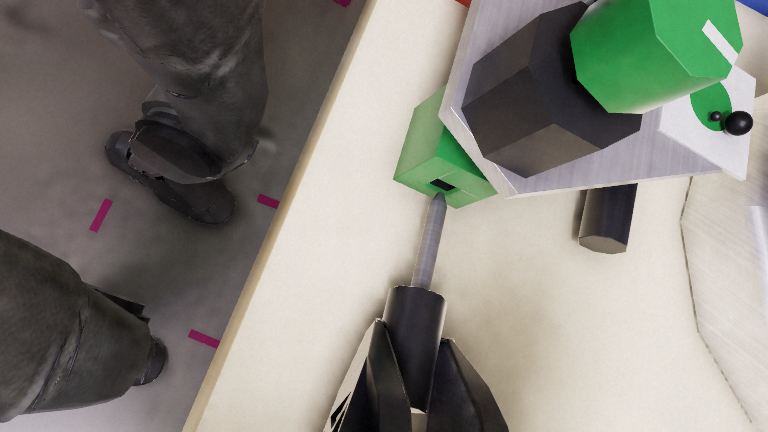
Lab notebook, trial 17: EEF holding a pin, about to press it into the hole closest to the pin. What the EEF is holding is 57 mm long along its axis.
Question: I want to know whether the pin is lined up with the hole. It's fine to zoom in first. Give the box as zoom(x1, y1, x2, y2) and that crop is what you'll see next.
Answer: zoom(380, 110, 540, 270)
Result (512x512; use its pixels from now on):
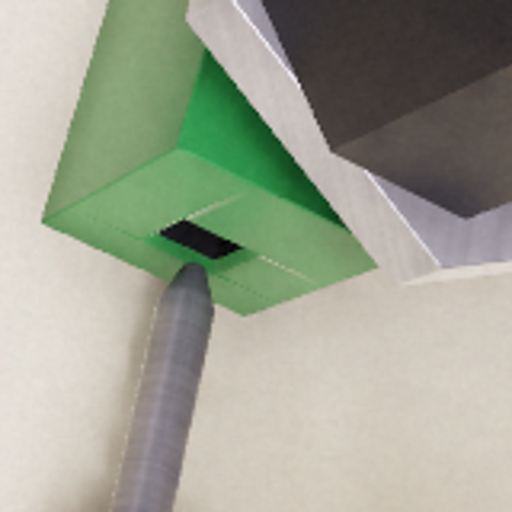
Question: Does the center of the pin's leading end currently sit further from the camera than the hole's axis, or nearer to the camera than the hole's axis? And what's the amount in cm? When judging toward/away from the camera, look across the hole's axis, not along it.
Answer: 0.01 cm nearer
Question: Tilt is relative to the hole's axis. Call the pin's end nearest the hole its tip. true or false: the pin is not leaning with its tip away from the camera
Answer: false
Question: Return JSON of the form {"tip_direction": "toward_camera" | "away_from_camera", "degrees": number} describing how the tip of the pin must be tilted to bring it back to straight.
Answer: {"tip_direction": "toward_camera", "degrees": 3}
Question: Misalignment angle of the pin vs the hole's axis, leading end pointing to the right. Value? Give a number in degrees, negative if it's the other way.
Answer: -4
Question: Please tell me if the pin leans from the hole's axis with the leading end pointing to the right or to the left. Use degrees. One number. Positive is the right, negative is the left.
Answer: -4
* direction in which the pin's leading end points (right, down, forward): [0.23, -0.90, 0.37]
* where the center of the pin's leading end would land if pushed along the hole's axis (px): [200, 244]
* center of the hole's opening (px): [200, 244]
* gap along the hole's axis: 0.20 cm
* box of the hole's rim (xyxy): [152, 221, 249, 267]
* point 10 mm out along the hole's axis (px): [169, 350]
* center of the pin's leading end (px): [194, 265]
